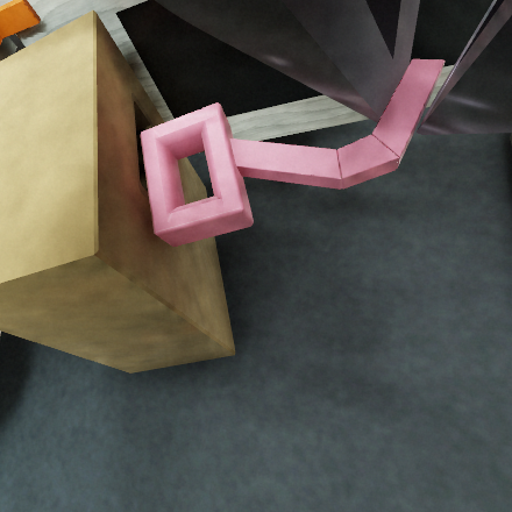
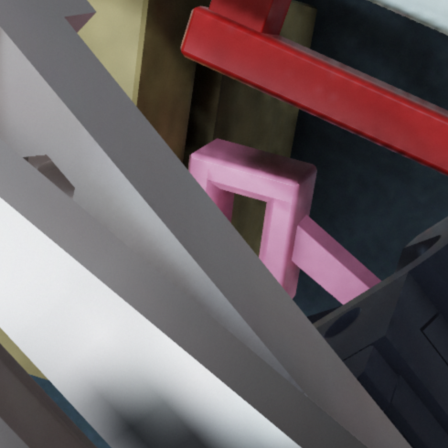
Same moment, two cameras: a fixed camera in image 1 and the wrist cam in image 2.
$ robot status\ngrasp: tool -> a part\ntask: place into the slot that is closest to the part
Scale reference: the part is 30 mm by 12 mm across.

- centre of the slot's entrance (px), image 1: (146, 152)
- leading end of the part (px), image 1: (154, 189)
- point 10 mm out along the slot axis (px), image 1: (179, 139)
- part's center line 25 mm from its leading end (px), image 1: (249, 158)
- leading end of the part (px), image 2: (194, 214)
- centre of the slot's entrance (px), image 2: (199, 139)
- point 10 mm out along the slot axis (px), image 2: (247, 151)
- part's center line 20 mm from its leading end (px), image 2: (288, 241)
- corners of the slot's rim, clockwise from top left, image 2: (196, 58), (224, 59), (202, 209), (174, 221)
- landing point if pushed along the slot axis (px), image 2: (187, 212)
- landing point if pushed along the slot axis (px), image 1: (148, 191)

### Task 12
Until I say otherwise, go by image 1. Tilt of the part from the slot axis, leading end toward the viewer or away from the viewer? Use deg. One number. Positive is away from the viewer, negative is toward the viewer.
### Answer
+0.3

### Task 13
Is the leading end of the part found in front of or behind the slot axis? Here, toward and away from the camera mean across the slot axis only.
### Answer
in front

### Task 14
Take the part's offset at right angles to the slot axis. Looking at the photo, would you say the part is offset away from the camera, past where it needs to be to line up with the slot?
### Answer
No

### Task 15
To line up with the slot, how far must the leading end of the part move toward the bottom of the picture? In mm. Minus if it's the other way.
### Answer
-10

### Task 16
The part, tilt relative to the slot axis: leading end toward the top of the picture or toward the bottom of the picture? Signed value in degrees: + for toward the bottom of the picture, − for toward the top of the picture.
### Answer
-1.0

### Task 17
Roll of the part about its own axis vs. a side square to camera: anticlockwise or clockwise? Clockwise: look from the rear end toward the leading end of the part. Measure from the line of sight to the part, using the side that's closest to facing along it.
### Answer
clockwise

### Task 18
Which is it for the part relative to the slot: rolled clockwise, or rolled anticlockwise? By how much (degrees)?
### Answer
anticlockwise, 9.2 degrees

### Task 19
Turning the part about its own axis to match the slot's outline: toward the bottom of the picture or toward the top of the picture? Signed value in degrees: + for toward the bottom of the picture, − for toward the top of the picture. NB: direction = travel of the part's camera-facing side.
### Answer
-9.2
